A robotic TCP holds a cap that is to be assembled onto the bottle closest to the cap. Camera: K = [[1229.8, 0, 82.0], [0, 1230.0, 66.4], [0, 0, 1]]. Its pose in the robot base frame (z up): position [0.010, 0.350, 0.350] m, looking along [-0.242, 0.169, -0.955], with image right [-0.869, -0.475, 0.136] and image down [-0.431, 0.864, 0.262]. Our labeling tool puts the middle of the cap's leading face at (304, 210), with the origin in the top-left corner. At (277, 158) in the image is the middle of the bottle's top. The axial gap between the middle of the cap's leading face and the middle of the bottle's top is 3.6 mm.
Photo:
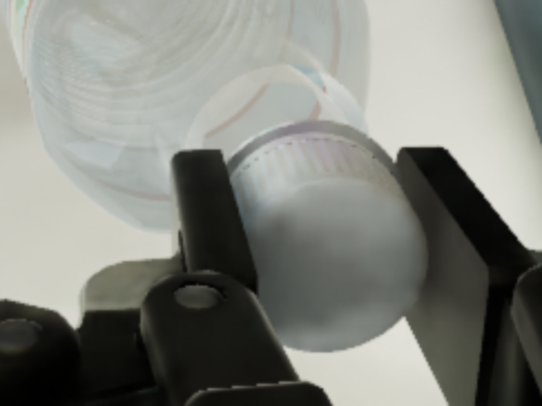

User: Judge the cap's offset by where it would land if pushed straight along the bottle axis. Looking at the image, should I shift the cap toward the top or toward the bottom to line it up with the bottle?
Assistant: Shift it toward the top of the image.
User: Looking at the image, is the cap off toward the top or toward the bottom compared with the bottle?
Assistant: It's off toward the bottom of the image.
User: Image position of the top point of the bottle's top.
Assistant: (280, 81)
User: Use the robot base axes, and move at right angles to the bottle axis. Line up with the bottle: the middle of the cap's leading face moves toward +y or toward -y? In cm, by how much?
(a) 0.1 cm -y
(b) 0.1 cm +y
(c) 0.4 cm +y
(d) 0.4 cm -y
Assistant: d
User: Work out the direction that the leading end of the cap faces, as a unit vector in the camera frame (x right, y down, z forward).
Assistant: [-0.01, -0.34, 0.94]
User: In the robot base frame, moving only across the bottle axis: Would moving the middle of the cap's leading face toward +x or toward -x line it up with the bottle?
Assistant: +x
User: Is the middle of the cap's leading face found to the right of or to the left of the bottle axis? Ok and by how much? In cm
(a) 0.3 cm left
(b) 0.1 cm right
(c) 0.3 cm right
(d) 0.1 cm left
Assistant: c
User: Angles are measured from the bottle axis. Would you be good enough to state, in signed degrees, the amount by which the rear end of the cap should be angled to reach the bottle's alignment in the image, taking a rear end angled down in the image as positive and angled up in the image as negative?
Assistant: -4.4°
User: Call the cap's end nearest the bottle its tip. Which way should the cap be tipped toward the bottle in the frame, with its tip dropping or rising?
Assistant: dropping
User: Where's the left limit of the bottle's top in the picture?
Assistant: (198, 162)
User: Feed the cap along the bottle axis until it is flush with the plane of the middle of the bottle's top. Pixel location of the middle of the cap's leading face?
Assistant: (297, 200)
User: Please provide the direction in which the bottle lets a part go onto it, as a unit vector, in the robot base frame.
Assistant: [0.00, 0.00, -1.00]
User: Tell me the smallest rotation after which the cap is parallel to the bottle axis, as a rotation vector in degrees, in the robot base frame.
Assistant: [7, -4, 0]
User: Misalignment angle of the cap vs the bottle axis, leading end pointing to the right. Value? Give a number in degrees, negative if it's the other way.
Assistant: 7.1
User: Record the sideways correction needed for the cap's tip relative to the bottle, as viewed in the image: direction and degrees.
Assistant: Left, 7.1°
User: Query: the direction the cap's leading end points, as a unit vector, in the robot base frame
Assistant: [-0.07, -0.13, -0.99]
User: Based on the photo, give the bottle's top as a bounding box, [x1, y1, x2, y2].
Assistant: [199, 82, 354, 232]
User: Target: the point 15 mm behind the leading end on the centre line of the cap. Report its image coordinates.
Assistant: (326, 263)
